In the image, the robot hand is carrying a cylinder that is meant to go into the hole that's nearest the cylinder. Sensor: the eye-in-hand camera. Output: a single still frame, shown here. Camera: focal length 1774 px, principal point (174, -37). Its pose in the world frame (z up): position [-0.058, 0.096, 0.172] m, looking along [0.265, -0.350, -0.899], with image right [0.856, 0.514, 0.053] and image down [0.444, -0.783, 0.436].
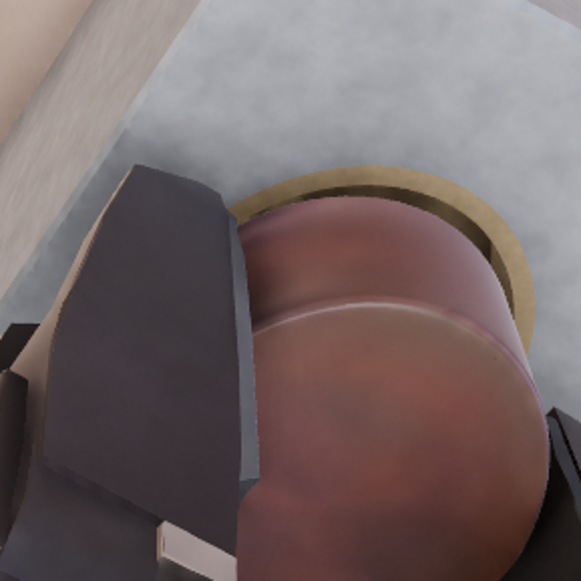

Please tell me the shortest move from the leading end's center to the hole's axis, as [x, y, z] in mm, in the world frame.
[5.7, -4.2, 0.0]

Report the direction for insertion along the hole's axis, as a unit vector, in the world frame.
[0.00, 0.00, -1.00]

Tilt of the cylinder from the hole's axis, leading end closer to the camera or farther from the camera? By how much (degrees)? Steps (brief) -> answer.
If it were straight, the cylinder would be seen about 40° from end-on
It's seen about 34° from end-on
Its tail end leans 40 - 34 = 6° closer to the camera, so its leading end points farther from the camera
=> farther, 6°

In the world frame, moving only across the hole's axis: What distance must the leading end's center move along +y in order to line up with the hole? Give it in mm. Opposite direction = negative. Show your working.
Move right ≈ 1.5 mm, along [0.75, 0.67, 0.00]
Move farther from the camera ≈ 6.9 mm, along [0.67, -0.75, 0.00]
y: 1.5 × 0.67 + 6.9 × -0.75 = -4.2 mm
=> -4.2

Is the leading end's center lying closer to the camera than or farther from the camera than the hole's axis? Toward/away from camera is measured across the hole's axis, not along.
closer

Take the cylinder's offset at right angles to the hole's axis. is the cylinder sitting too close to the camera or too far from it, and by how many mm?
too close to the camera, 6.9 mm

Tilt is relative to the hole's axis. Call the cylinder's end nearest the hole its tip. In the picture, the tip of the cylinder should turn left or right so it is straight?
left

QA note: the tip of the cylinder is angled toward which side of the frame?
Right

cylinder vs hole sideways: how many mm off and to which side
1.5 mm, left

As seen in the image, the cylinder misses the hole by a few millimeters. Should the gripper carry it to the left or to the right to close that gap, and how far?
To the right, 1.5 mm

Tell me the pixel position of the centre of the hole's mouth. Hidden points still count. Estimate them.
(321, 359)

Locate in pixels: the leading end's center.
(310, 383)

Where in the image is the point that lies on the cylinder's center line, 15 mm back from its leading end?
(324, 487)

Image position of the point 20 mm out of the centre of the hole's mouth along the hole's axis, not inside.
(350, 502)

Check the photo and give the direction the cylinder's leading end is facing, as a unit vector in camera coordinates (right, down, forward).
[-0.01, -0.36, 0.93]

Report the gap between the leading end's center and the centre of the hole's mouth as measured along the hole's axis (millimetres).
11.6 mm

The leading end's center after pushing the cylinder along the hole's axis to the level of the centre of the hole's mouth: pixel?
(296, 306)

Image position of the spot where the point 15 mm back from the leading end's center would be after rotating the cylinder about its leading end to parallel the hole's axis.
(332, 499)

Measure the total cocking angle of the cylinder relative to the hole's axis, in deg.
6°
